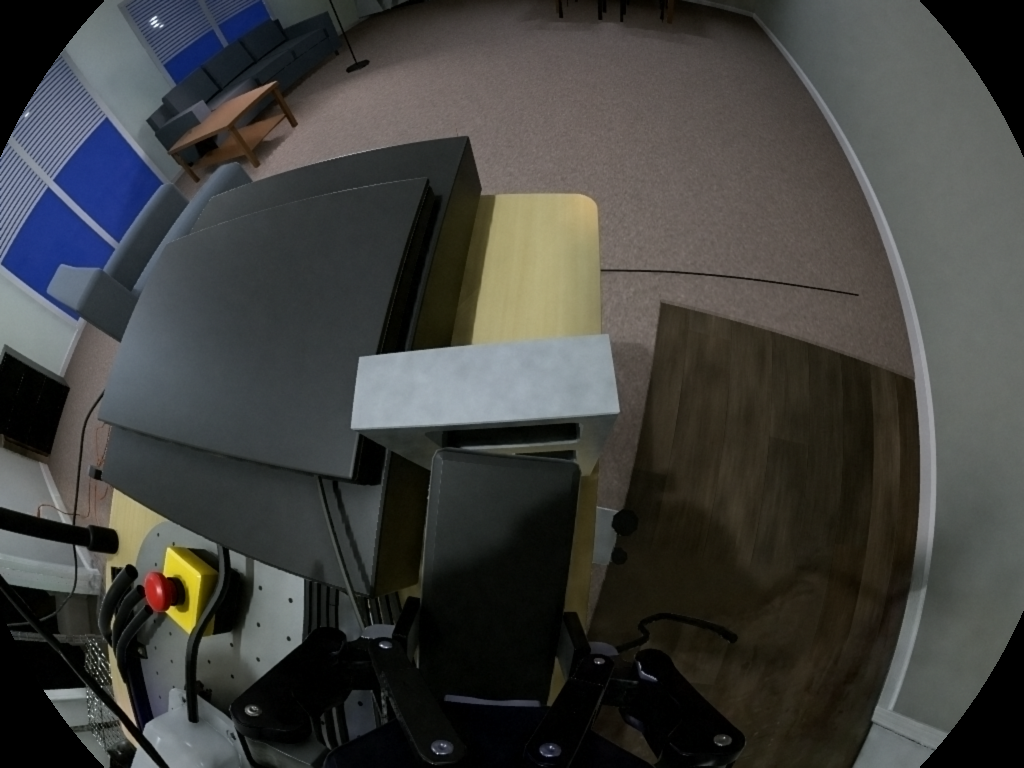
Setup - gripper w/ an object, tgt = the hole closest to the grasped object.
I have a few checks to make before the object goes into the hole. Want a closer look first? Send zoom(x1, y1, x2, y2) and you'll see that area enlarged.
zoom(280, 248, 800, 768)
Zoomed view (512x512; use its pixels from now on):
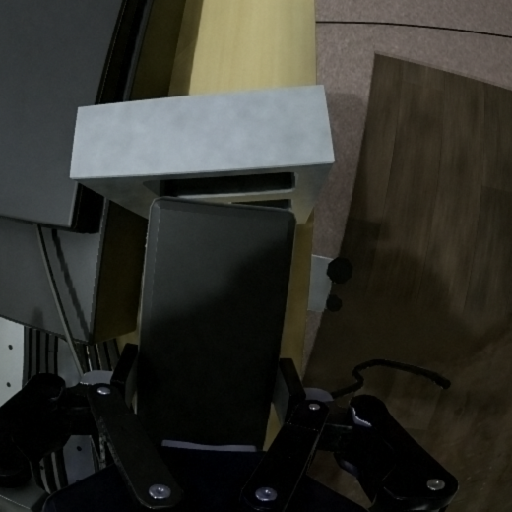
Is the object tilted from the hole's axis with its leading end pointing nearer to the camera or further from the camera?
Nearer
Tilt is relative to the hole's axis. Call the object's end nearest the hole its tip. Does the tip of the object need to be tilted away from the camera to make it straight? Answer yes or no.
yes
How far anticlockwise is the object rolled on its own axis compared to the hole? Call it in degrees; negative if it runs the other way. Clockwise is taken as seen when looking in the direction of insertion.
-11
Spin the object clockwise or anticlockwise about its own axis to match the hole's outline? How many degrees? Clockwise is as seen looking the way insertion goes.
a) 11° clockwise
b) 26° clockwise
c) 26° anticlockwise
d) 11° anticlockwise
d
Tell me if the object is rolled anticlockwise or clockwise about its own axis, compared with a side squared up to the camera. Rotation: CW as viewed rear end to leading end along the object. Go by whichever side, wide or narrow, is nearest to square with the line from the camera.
Clockwise
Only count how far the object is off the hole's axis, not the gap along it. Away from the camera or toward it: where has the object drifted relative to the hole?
Away from it
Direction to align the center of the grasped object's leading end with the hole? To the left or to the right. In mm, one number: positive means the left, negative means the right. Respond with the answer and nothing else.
+0.4
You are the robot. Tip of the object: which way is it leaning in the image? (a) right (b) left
a
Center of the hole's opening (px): [222, 187]
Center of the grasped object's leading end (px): [223, 202]
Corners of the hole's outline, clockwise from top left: [138, 181], [299, 171], [295, 191], [162, 199]
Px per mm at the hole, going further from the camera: 0.5
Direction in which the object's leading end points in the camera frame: [0.10, -0.98, 0.16]
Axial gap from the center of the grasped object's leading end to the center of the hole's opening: 6.6 mm
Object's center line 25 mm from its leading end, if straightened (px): [225, 256]
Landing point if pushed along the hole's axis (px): [223, 189]
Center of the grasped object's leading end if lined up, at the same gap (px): [223, 201]
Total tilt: 15°
